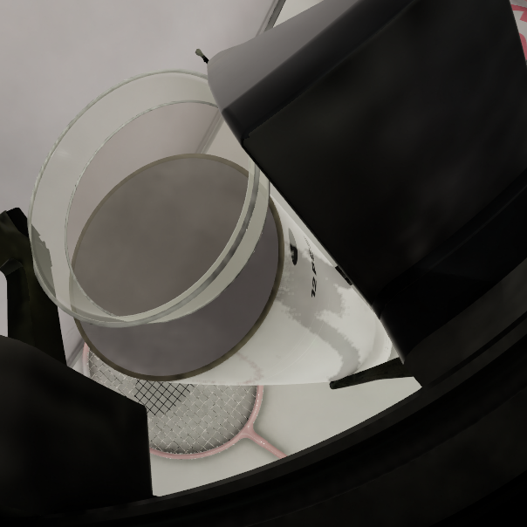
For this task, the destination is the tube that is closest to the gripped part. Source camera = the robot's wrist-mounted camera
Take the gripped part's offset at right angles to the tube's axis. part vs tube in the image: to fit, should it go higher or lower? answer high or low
low
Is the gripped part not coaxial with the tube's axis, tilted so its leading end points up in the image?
Yes
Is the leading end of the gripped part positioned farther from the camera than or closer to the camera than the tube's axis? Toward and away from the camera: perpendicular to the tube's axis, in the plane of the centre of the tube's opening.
Farther
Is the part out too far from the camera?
Yes
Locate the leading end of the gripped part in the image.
(155, 205)
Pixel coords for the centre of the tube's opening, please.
(163, 260)
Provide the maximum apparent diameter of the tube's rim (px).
230
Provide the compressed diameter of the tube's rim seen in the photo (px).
192
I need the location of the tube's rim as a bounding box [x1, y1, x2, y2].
[73, 157, 277, 376]
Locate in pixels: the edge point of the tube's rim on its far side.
(94, 214)
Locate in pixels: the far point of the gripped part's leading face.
(87, 165)
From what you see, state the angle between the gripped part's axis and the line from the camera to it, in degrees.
39
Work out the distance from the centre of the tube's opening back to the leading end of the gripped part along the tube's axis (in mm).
10.8
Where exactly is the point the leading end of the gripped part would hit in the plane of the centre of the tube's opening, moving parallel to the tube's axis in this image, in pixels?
(176, 219)
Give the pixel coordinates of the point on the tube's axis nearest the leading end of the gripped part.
(142, 249)
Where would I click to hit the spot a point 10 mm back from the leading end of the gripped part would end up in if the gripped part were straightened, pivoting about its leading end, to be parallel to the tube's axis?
(134, 190)
